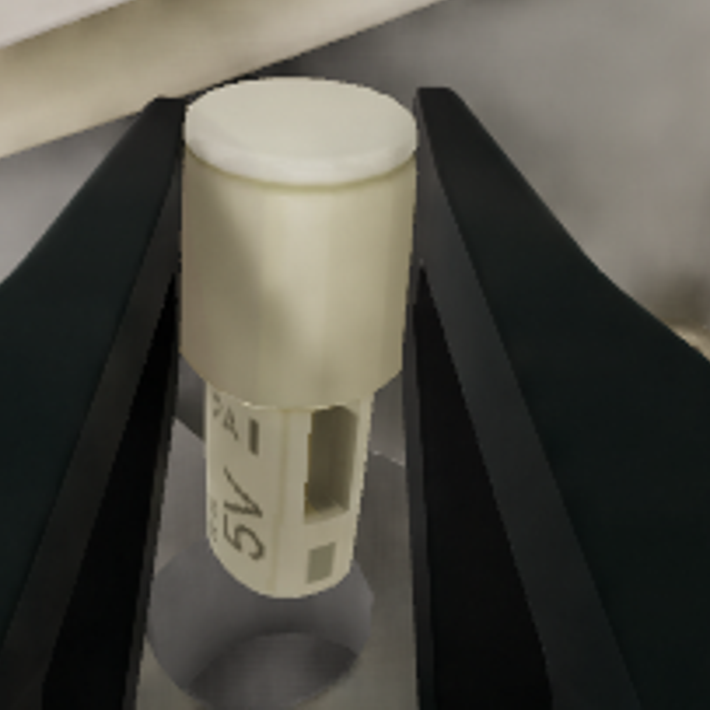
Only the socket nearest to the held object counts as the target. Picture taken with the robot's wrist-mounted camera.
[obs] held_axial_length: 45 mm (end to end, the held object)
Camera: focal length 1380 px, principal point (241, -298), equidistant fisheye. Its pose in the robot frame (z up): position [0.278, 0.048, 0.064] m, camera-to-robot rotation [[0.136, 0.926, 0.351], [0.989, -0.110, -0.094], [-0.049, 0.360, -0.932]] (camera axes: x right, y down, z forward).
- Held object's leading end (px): (278, 552)
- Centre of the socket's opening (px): (252, 615)
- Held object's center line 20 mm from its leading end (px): (288, 376)
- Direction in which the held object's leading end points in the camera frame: [-0.03, 1.00, 0.07]
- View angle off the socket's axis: 32°
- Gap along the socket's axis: 8 mm
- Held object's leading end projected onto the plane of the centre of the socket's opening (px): (288, 596)
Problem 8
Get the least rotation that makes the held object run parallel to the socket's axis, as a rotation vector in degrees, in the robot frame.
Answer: [0, 18, 8]
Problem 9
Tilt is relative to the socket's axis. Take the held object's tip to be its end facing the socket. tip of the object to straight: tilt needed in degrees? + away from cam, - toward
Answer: +15°
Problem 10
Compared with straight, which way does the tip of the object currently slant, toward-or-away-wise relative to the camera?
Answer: Toward the camera
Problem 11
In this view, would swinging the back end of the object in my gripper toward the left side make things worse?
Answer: No
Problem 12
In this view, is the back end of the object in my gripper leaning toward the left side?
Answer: No
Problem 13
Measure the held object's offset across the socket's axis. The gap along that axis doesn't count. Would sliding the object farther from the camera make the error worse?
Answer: Yes
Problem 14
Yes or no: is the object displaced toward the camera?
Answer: No
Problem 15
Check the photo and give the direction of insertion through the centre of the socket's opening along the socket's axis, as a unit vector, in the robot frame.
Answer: [1.00, 0.00, 0.00]
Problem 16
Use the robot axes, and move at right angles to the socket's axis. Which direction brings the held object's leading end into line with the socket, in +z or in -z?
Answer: +z
